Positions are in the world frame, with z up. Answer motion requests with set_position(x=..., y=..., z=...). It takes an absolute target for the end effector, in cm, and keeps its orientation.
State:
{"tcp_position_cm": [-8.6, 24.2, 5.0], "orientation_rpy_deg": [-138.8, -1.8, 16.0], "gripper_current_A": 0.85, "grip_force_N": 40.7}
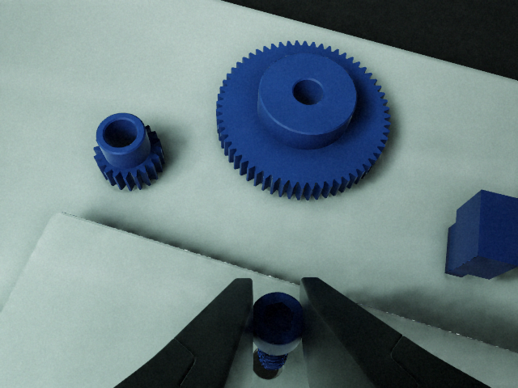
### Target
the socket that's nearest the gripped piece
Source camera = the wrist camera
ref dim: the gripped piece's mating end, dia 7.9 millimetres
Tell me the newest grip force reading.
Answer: 40.7 N
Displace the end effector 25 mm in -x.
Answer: set_position(x=-11.1, y=24.2, z=5.0)
